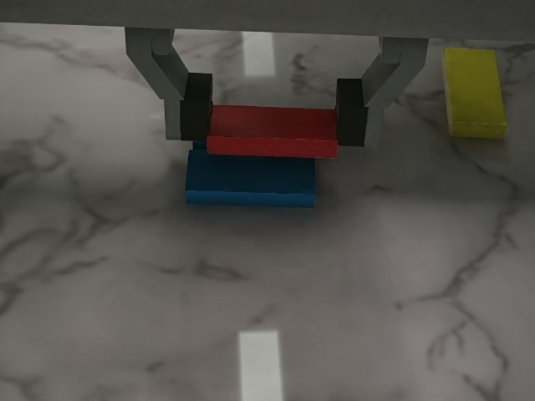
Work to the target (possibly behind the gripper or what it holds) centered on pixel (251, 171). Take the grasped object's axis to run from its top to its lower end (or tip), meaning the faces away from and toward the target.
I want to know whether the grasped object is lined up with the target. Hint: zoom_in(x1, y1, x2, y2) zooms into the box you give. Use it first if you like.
zoom_in(80, 0, 390, 310)
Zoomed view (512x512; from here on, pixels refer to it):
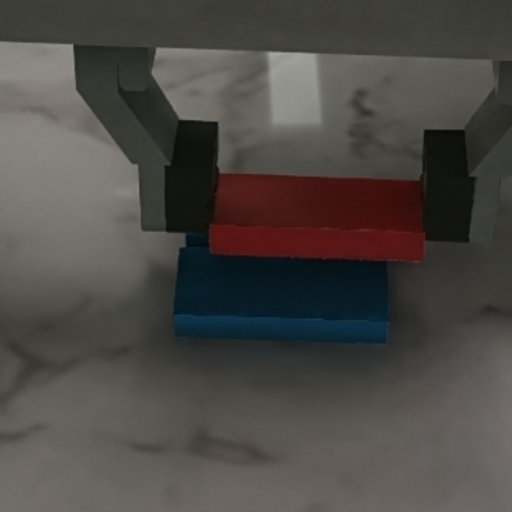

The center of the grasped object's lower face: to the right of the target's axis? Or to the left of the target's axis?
right

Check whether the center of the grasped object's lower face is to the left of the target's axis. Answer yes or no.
no

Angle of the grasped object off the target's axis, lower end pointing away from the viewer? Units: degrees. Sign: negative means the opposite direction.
-8.5

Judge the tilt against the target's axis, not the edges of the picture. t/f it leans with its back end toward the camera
false

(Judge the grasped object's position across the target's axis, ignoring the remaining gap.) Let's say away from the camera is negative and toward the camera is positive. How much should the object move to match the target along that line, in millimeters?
+10.6 mm

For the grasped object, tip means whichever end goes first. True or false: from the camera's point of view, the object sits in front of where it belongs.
False

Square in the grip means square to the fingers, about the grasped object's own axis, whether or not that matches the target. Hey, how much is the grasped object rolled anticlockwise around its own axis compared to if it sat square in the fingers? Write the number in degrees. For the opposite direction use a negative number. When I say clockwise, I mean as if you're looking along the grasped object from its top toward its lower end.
0.0
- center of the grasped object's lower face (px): (317, 231)
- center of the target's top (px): (281, 282)
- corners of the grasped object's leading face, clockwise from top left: (215, 201), (420, 209), (423, 262), (209, 254)
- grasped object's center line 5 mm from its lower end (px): (318, 210)
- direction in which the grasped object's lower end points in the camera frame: [-0.03, 0.79, 0.61]
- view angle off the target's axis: 45.2 degrees
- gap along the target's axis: 4.7 mm
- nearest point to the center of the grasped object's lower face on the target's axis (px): (282, 266)
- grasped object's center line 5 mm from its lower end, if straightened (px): (318, 213)
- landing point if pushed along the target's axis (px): (316, 247)
